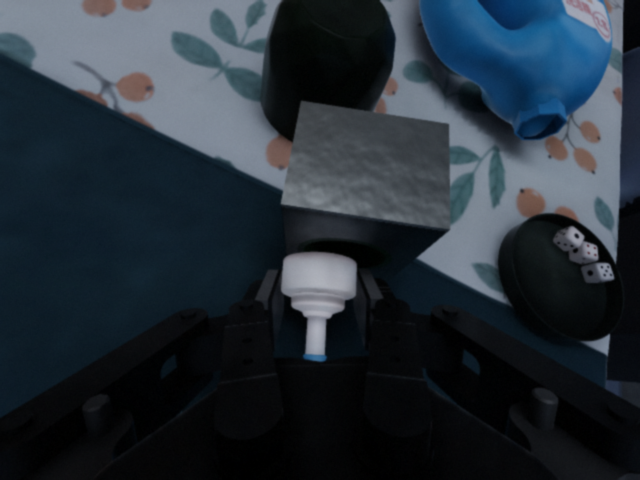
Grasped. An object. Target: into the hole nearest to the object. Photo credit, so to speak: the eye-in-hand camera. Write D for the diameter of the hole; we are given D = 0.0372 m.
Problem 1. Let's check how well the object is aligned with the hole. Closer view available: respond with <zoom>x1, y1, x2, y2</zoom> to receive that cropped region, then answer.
<zoom>200, 160, 440, 400</zoom>
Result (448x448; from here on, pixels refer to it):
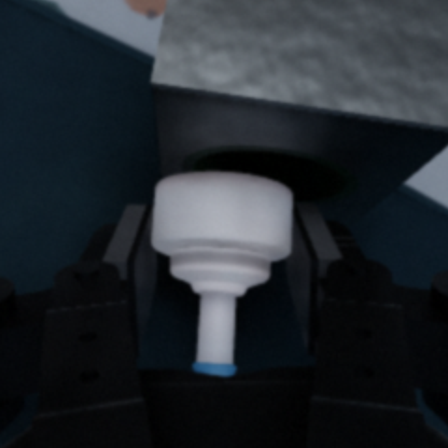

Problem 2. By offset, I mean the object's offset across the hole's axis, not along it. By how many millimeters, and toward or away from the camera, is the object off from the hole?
9.1 mm away from the camera.

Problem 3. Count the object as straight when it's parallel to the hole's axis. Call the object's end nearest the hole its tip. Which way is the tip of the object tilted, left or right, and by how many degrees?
Left, 5 degrees

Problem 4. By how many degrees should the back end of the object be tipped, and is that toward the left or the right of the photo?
5°, toward the left.
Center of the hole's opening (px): (268, 178)
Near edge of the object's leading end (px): (224, 170)
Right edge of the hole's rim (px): (345, 188)
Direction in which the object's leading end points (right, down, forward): [0.05, -0.94, 0.34]
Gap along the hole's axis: 2.0 mm
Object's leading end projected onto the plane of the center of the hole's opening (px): (225, 184)
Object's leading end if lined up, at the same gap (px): (267, 186)
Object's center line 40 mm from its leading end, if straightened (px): (201, 354)
